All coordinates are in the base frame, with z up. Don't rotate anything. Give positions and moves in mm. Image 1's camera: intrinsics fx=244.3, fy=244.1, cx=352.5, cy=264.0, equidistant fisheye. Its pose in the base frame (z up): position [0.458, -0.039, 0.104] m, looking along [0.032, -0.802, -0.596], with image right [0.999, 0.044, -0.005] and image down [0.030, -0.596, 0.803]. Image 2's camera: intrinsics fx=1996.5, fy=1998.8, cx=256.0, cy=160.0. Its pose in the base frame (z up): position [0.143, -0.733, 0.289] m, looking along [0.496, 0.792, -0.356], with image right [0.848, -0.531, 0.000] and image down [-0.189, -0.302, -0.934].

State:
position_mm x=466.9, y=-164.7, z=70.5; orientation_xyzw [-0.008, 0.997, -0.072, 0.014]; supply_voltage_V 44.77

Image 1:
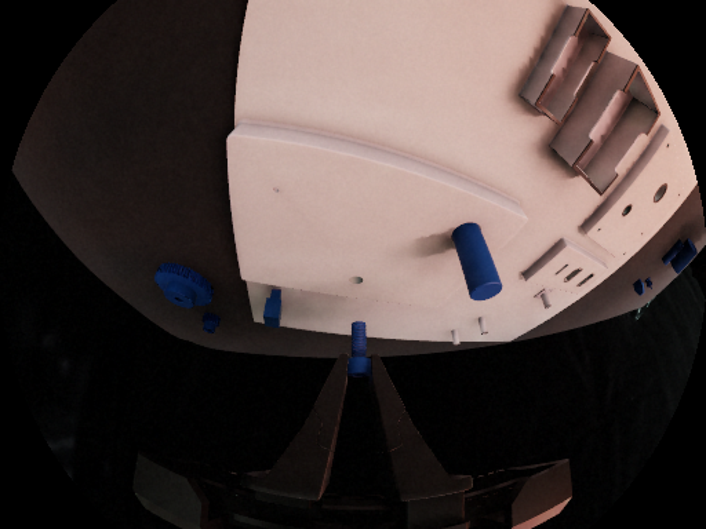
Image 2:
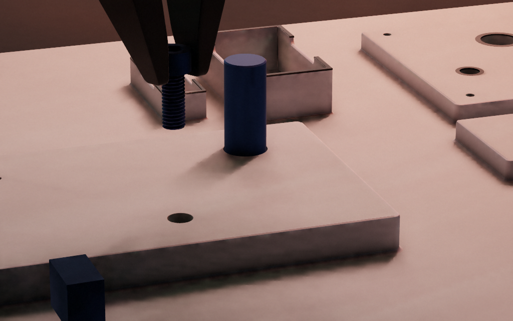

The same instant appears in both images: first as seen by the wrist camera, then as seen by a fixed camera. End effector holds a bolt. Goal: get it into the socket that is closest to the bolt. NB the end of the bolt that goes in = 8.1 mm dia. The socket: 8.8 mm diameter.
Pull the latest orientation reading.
[-0.008, 0.997, -0.072, 0.014]
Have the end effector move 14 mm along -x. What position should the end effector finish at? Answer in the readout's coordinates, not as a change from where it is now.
x=452.9, y=-164.7, z=70.5
